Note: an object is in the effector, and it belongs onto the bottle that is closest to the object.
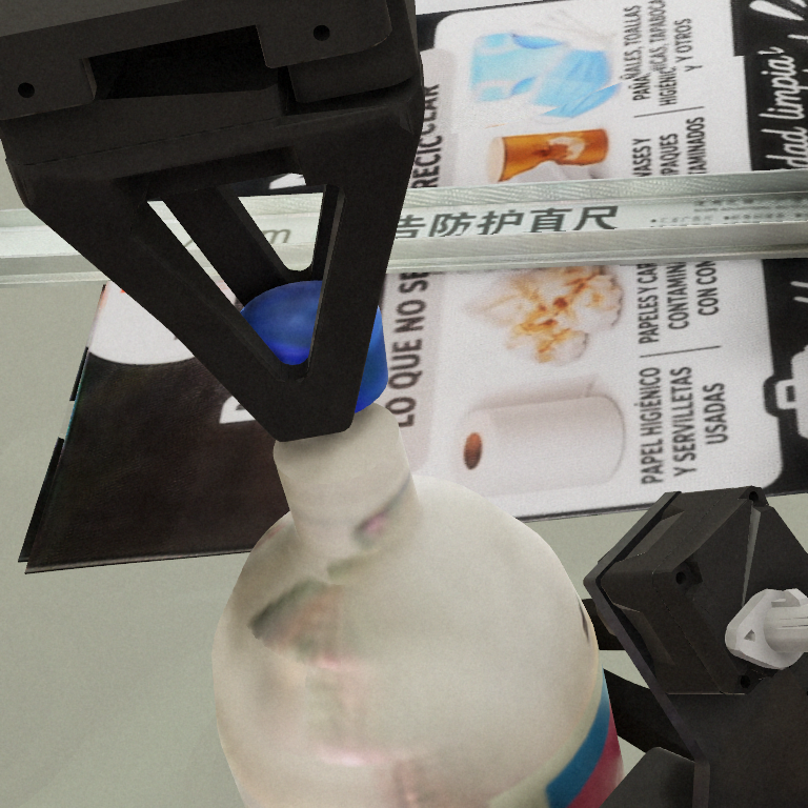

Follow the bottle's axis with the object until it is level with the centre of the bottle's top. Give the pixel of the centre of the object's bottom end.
(320, 402)
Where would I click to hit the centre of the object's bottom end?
(314, 382)
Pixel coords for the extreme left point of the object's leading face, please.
(241, 396)
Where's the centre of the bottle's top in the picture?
(335, 440)
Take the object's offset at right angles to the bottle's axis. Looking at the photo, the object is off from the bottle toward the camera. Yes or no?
No
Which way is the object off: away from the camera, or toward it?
away
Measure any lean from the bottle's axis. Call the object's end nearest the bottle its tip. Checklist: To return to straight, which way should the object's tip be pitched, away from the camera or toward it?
The tip should be pitched 4° away from the camera.
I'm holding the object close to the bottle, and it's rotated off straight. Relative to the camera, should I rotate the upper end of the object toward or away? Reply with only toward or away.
toward
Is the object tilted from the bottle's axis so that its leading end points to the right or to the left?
Left
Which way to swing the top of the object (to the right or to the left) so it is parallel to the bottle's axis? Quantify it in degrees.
7° left
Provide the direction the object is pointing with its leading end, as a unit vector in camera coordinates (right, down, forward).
[0.10, 0.83, 0.55]
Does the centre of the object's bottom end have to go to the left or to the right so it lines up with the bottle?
Right
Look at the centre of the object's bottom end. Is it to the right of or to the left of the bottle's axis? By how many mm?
0.7 mm left
